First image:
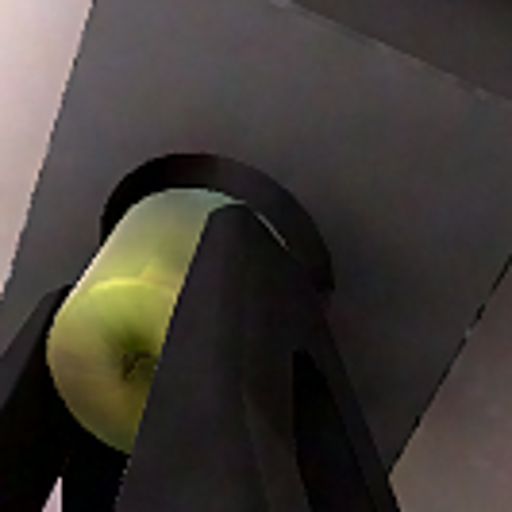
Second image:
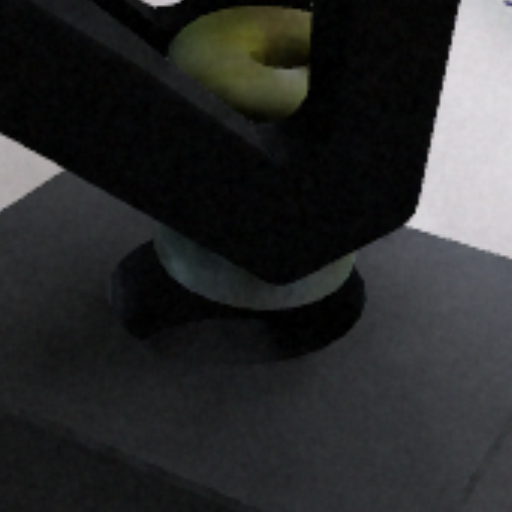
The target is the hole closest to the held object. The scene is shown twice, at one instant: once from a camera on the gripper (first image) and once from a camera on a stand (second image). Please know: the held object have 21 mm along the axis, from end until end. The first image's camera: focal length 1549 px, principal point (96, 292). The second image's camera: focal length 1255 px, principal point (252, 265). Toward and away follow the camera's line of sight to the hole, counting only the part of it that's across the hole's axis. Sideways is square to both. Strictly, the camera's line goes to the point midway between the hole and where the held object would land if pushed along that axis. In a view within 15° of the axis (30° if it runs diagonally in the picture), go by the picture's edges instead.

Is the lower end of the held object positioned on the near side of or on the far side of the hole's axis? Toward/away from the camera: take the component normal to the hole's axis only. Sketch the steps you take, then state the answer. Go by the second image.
The second image: leading end at (255, 245), hole at (237, 287)
The first image: leading end at (201, 275), hole at (214, 261)
Let g be the gap along the axis, d the offset away from the second image's camera, and s the offset to the right in the second image
s ≈ 1.5 mm
In the second image it looks 4.3 mm out along the axis: 0.84 g + 0.55 d = 4.3
In the first image it looks -0.3 mm across the axis (right is positive): -0.81 d - 0.59 s = -0.3
Solving: g = 5.6 mm, d = -0.7 mm
Answer: near side
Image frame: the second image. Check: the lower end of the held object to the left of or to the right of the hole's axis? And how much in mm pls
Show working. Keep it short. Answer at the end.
Leading end at (255, 245), hole at (237, 287)
Gap along the axis ≈ 5.5 mm
Pushed straight in, it lands at (252, 292)
Its miss has a component of 15.0 px right
Scale that way ≈ 10.01 px/mm
Offset = 15.0 / 10.01 = 1.5 mm
Answer: right, 1.5 mm
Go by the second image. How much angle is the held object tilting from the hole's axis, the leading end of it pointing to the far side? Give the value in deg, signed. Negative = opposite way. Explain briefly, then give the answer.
If it were straight, the held object would be seen about 59° from end-on
It's seen about 54° from end-on
Its tail end leans 59 - 54 = 5° to the near side, so its leading end points to the far side
Answer: 5
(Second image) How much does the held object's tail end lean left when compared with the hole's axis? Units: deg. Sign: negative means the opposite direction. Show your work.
Leading end at (255, 245)
20 mm back along its center line: (284, 62)
If it were straight, that would be at (266, 52)
The difference has a component of 18.0 px right
At about 11.32 px/mm, that's 18.0 / 11.32 = 1.6 mm
Its tail end leans asin(1.6 / 20) = 5° that way, so its leading end points left
Answer: -5
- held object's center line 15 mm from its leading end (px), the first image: (161, 343)
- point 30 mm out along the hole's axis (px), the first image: (111, 422)
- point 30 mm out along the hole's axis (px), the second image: (252, 0)
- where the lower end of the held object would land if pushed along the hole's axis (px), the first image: (218, 249)
